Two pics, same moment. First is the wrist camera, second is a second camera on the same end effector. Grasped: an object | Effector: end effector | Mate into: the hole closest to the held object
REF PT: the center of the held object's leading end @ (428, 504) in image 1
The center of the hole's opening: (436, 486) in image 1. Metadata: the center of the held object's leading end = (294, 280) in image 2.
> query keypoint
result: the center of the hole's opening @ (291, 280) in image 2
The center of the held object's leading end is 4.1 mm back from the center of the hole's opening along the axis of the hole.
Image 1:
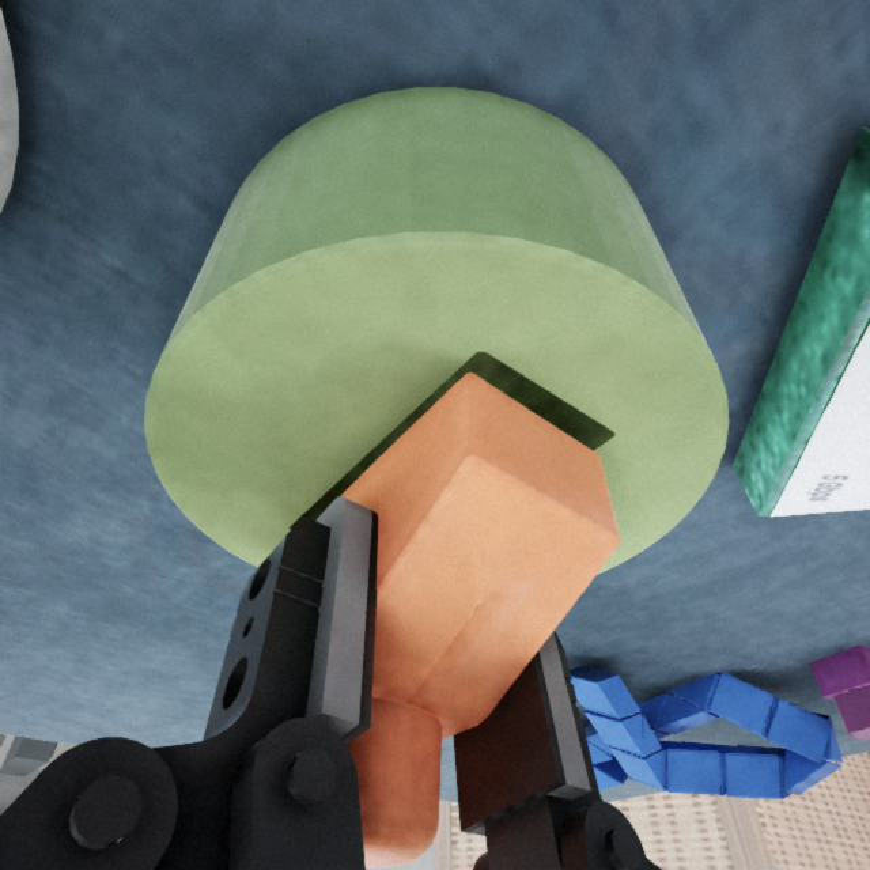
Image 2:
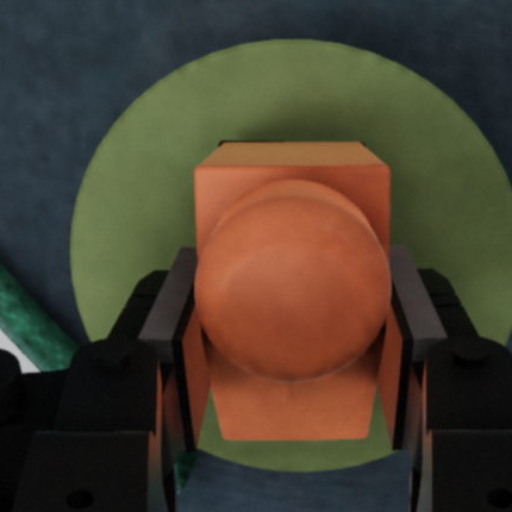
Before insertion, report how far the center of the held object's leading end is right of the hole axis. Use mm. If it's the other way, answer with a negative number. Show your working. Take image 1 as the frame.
Leading end at (428, 504), hole at (436, 486)
Gap along the axis ≈ 4.1 mm
Pushed straight in, it lands at (428, 487)
Its miss has a component of 8.1 px left
Scale that way ≈ 4.89 px/mm
Offset = 8.1 / 4.89 = 1.7 mm
=> -1.7

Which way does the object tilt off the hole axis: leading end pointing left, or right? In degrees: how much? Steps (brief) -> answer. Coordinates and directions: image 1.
Leading end at (428, 504)
50 mm back along its center line: (414, 787)
If it were straight, that would be at (427, 791)
The difference has a component of 11.9 px left
At about 7.03 px/mm, that's 11.9 / 7.03 = 1.7 mm
Its tail end leans asin(1.7 / 50) = 2° that way, so its leading end points right
=> 2° right

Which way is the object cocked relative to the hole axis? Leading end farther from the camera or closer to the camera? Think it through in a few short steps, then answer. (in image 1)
If it were straight, the object would be seen about 55° from end-on
It's seen about 52° from end-on
Its tail end leans 55 - 52 = 3° closer to the camera, so its leading end points farther from the camera
=> farther

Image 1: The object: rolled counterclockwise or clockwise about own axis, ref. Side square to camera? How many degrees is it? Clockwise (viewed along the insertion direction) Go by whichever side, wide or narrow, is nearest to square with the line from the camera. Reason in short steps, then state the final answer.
Across its leading end, its midline runs from (362, 472) to (488, 532)
Square to the camera, that would run from (350, 500) to (506, 507)
So it's rolled about 35° clockwise
=> 35° clockwise

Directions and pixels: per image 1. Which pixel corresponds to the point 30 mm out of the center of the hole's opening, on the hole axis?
(437, 628)

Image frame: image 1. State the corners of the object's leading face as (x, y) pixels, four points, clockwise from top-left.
(286, 545), (468, 369), (603, 453), (402, 591)

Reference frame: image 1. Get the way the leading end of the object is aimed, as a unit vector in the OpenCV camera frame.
[0.03, -0.72, 0.70]

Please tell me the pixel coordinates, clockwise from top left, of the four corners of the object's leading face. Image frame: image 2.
(221, 142), (363, 140), (360, 398), (232, 399)

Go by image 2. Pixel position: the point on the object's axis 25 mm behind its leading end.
(292, 323)

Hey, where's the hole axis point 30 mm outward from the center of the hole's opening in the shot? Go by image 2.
(279, 329)

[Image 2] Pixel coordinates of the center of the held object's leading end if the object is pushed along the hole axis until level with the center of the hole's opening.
(295, 275)
